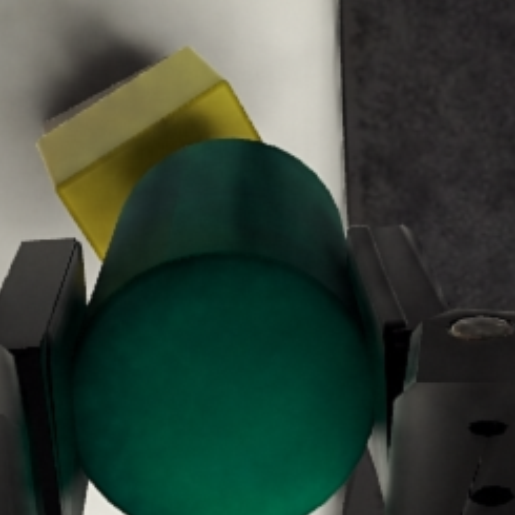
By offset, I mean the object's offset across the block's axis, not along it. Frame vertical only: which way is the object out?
Toward the top
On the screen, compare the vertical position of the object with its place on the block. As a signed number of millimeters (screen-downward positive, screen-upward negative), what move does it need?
+1.7 mm
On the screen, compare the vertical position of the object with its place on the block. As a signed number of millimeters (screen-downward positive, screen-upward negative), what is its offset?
-1.7 mm
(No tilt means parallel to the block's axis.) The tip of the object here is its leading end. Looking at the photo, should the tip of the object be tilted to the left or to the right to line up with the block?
To the left.
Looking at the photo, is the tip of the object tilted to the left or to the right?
To the right.
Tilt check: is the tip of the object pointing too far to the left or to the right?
right
